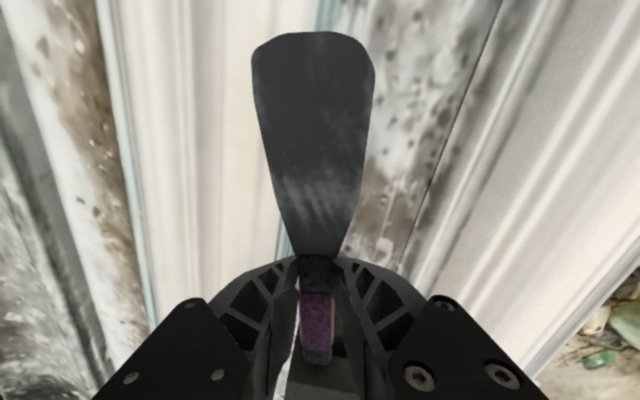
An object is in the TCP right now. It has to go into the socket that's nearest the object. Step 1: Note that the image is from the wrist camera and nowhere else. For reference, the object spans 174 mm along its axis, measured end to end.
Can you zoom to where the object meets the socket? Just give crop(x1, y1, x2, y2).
crop(230, 240, 390, 400)
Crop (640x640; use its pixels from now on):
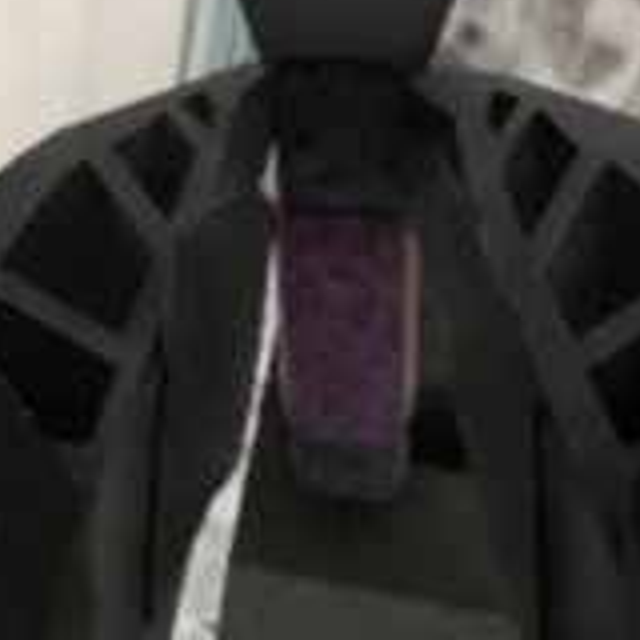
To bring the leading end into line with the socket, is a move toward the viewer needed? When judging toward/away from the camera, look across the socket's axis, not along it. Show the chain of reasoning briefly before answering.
Leading end at (350, 469), socket at (449, 427)
Gap along the axis ≈ 3.3 mm
Pushed straight in, it lands at (347, 481)
Its miss has a component of 90.0 px toward the viewer
Scale that way ≈ 5.76 px/mm
Offset = 90.0 / 5.76 = 15.6 mm
Answer: no
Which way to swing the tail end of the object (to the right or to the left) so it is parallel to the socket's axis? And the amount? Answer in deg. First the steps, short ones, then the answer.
Leading end at (350, 469)
50 mm back along its center line: (347, 242)
If it were straight, that would be at (403, 242)
The difference has a component of 53.1 px to the left
At about 7.14 px/mm, that's 53.1 / 7.14 = 7.4 mm
Its tail end leans asin(7.4 / 50) = 9° that way, so its leading end points to the right
Answer: 9° right
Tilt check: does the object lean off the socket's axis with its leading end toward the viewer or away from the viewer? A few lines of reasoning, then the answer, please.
Leading end at (350, 469)
50 mm back along its center line: (347, 242)
If it were straight, that would be at (403, 242)
The difference has a component of 16.1 px toward the viewer
At about 5.56 px/mm, that's 16.1 / 5.56 = 2.9 mm
Its tail end leans asin(2.9 / 50) = 3° that way, so its leading end points away from the viewer
Answer: away
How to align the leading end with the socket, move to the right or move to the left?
right
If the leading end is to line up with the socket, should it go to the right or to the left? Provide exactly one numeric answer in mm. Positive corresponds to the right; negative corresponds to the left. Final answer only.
14.1
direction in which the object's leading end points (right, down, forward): [0.01, 0.92, 0.39]
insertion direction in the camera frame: [-0.15, 0.91, 0.38]
